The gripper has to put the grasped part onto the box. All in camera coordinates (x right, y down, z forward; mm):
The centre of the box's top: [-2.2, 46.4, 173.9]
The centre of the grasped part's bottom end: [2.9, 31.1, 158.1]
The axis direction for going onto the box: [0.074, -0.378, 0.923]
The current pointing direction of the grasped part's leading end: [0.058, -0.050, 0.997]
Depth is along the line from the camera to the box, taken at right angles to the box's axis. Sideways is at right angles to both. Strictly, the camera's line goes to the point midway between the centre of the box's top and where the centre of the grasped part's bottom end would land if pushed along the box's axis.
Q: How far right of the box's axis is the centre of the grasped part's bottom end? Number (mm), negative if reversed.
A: 3.6
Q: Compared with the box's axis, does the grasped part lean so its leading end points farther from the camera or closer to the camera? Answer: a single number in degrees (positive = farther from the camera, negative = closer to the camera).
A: 19.3
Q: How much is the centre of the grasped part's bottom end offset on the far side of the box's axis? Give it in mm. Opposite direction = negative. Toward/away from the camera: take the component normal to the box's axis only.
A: -20.6
